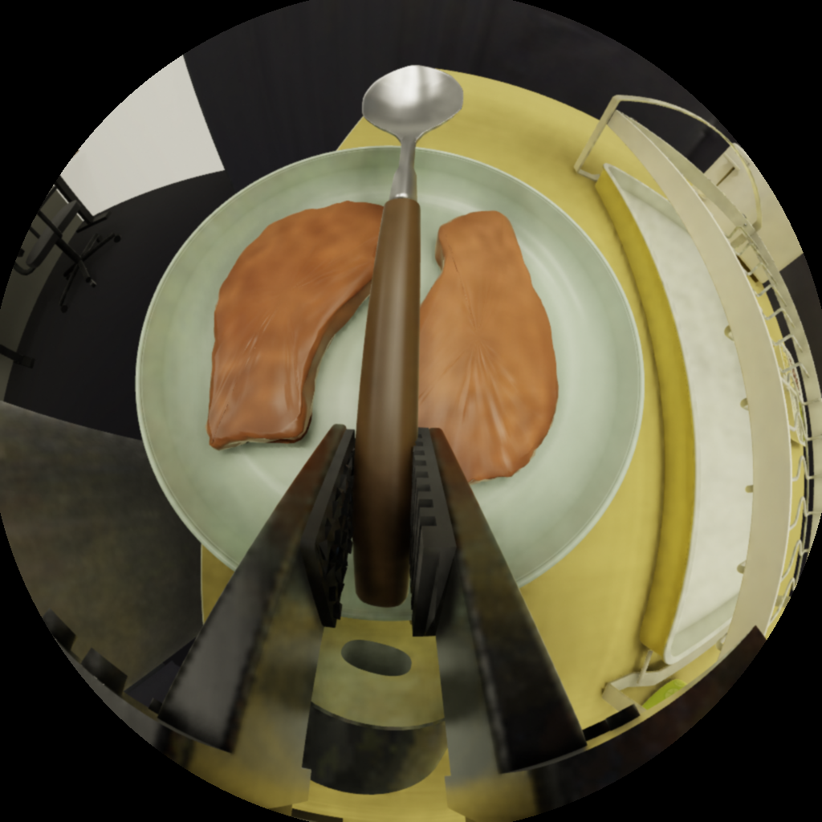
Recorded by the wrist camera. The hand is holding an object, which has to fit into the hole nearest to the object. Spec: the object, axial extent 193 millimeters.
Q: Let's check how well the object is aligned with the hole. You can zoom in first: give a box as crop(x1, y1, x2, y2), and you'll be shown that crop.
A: crop(160, 370, 500, 710)
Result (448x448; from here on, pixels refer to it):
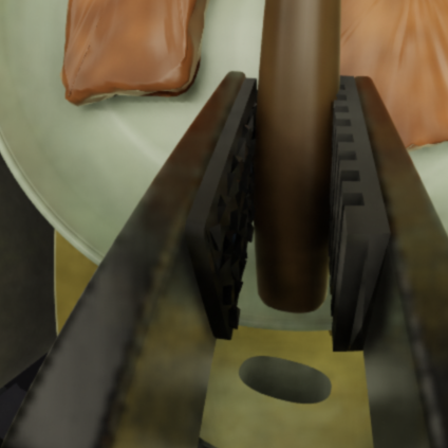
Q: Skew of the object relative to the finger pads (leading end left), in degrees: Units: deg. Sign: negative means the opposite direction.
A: +1
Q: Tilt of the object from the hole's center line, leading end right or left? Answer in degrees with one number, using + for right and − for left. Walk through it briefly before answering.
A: Leading end at (292, 304)
30 mm back along its center line: (295, 158)
If it were straight, that would be at (327, 157)
The difference has a component of 28.7 px left
At about 5.67 px/mm, that's 28.7 / 5.67 = 5.1 mm
Its back end leans asin(5.1 / 30) = 10° that way, so its leading end points right
Answer: +10
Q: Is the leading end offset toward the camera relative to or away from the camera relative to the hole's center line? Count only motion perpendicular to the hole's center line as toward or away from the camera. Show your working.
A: Leading end at (292, 304), hole at (285, 378)
Gap along the axis ≈ 16.6 mm
Pushed straight in, it lands at (275, 370)
Its miss has a component of 5.9 px away from the camera
Scale that way ≈ 2.55 px/mm
Offset = 5.9 / 2.55 = 2.3 mm
Answer: Away
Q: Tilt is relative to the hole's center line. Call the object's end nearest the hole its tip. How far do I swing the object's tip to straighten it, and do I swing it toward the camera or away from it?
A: 13°, toward the camera
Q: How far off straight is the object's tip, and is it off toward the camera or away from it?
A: 13°, away from the camera
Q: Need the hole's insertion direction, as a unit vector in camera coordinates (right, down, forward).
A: [-0.22, 0.95, -0.24]
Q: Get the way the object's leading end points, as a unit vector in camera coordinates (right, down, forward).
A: [-0.05, 1.00, -0.02]
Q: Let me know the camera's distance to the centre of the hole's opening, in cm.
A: 8.5 cm
